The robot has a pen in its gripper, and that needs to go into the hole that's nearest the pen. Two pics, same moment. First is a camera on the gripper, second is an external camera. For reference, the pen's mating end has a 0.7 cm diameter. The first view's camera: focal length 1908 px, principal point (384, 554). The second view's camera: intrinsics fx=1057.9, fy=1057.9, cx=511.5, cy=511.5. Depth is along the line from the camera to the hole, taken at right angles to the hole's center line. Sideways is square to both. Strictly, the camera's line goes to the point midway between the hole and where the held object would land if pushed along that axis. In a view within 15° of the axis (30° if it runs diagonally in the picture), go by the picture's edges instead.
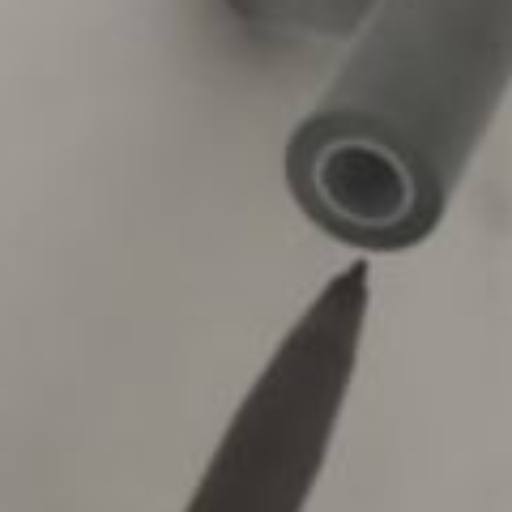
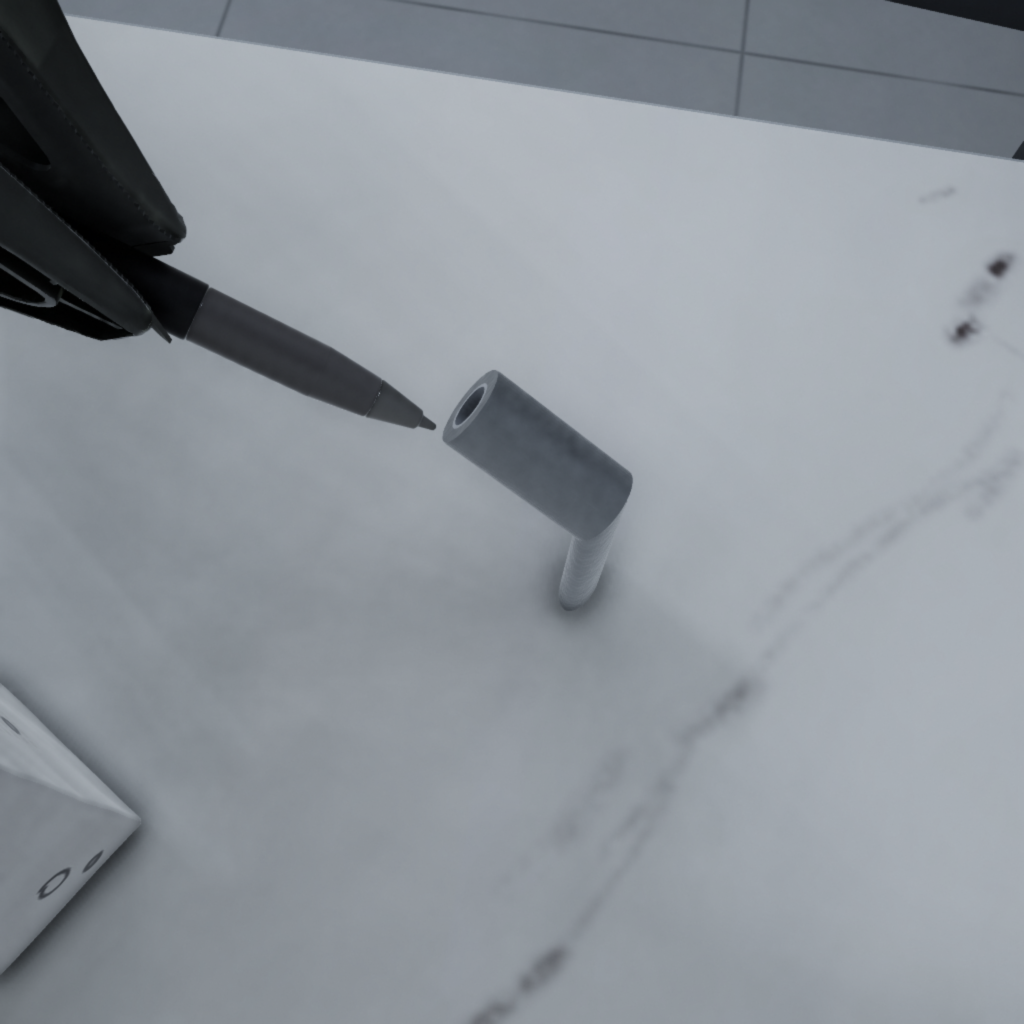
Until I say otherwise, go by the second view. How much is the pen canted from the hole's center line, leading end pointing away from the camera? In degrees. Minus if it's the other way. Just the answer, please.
-1
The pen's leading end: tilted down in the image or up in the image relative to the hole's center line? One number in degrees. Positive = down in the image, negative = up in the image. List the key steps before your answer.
Leading end at (436, 428)
30 mm back along its center line: (273, 349)
If it were straight, that would be at (289, 322)
The difference has a component of 32.2 px down in the image
At about 6.15 px/mm, that's 32.2 / 6.15 = 5.2 mm
Its tail end leans asin(5.2 / 30) = 10° that way, so its leading end points up in the image
Answer: -10
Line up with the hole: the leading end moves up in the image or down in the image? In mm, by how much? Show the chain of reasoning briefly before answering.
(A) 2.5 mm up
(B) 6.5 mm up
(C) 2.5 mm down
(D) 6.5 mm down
Leading end at (436, 428), hole at (469, 405)
Gap along the axis ≈ 2.8 mm
Pushed straight in, it lands at (448, 437)
Its miss has a component of 37.8 px down in the image
Scale that way ≈ 5.79 px/mm
Offset = 37.8 / 5.79 = 6.5 mm
Answer: B
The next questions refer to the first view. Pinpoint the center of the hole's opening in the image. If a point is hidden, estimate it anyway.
(362, 183)
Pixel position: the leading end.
(363, 259)
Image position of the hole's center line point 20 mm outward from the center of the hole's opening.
(283, 321)
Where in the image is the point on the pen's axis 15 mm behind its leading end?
(304, 383)
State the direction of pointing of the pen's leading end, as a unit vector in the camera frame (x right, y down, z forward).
[0.35, -0.81, 0.48]
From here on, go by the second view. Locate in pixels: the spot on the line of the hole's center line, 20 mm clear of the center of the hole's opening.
(376, 336)
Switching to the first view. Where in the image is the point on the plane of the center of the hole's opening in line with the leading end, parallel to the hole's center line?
(373, 242)
